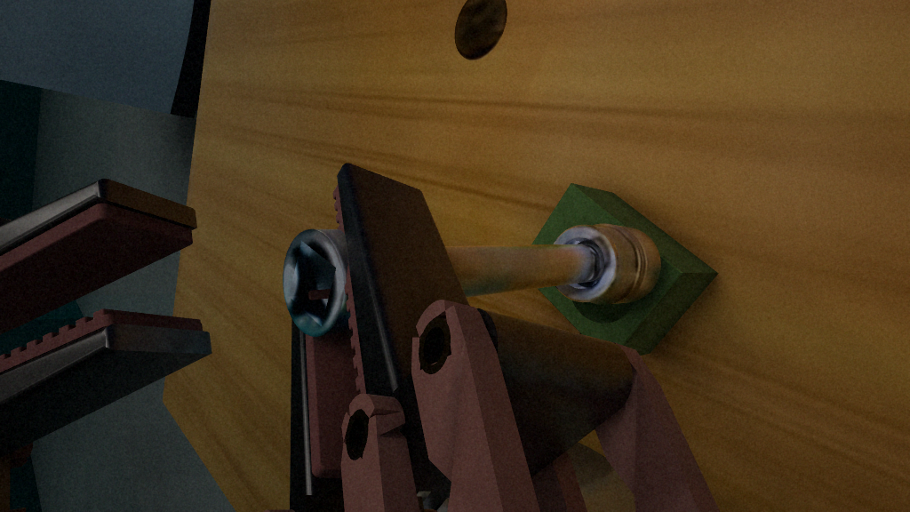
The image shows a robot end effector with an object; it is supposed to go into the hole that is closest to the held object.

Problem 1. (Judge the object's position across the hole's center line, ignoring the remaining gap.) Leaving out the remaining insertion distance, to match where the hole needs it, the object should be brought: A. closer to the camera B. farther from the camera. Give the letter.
B
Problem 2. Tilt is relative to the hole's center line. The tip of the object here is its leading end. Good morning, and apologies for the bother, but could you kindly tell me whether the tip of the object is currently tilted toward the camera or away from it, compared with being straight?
Away
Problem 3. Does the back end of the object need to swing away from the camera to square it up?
Yes
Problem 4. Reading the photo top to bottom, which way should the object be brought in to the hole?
Toward the bottom
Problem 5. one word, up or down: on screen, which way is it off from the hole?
up
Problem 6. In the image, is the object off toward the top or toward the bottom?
Top
